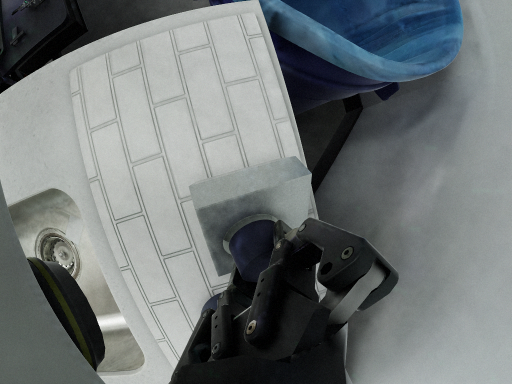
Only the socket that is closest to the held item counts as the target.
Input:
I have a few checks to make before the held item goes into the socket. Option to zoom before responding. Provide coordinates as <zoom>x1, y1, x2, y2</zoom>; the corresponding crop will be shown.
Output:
<zoom>190, 190, 290, 290</zoom>
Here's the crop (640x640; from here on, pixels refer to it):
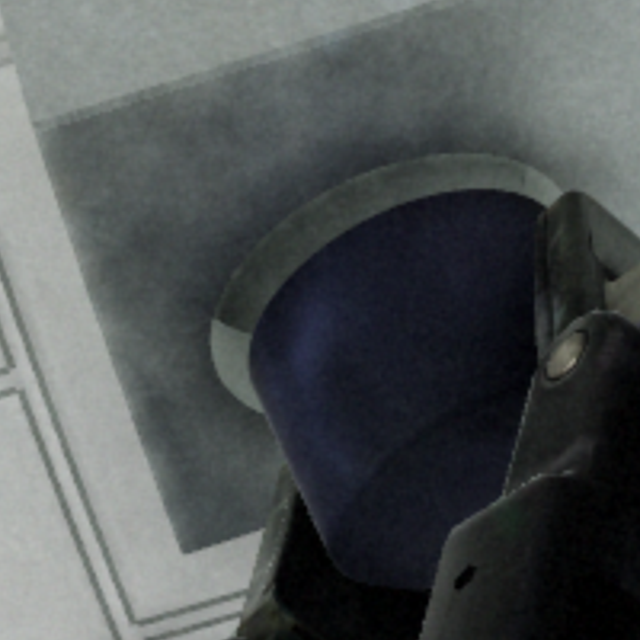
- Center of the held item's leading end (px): (409, 309)
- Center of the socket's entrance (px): (398, 299)
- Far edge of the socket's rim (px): (446, 394)
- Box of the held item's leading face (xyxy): [244, 184, 565, 420]
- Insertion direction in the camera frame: [-0.36, -0.60, 0.71]
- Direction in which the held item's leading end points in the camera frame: [-0.40, -0.62, 0.67]
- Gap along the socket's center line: 1.3 mm
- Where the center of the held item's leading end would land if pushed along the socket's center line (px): (405, 301)

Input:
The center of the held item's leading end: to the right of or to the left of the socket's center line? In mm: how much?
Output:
Right, 0.6 mm

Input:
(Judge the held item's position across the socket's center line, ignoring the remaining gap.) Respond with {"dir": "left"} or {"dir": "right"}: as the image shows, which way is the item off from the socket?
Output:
{"dir": "right"}

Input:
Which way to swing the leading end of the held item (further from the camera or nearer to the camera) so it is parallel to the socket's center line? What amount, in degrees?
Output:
Further, 3°

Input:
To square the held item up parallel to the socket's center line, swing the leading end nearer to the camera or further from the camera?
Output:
Further
